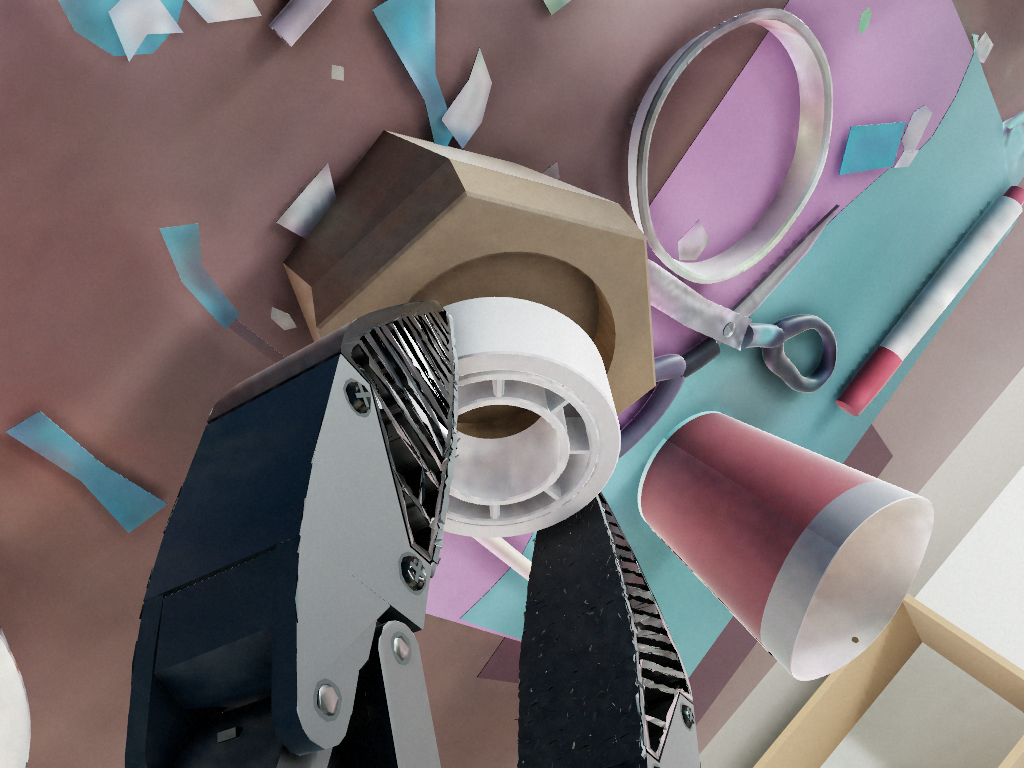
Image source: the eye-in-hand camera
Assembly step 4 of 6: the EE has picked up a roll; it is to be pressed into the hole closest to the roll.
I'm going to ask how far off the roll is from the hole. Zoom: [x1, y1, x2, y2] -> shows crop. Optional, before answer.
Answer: [240, 30, 810, 600]
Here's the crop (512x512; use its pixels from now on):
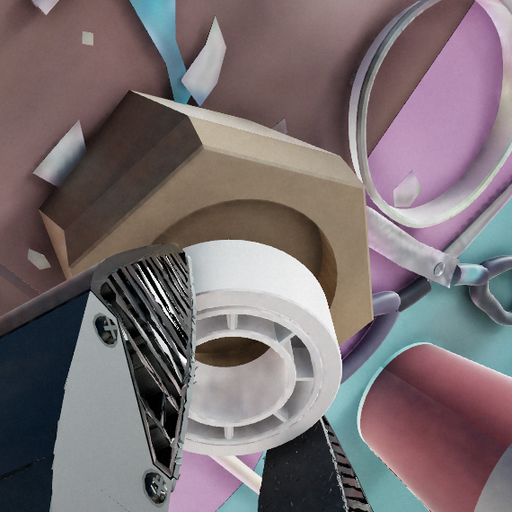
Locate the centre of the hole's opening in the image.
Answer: [234, 296]
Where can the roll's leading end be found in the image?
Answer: [226, 326]
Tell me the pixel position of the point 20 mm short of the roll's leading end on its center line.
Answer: [231, 380]
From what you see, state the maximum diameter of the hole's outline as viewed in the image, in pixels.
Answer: 217 px
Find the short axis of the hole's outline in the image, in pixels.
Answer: 172 px
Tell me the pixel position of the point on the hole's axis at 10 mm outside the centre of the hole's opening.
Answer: [244, 318]
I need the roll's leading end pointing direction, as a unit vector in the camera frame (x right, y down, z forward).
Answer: [-0.07, -0.61, 0.79]
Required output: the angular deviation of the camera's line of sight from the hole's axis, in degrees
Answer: 37.2°
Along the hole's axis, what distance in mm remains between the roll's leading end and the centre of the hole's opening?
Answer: 12.3 mm
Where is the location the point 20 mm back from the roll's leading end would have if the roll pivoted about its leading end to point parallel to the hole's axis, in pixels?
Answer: [246, 377]
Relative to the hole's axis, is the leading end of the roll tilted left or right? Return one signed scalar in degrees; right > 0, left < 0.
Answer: 10.2
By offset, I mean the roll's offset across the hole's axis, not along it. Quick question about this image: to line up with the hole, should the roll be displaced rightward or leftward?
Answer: It should be displaced rightward.
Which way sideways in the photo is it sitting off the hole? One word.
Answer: left
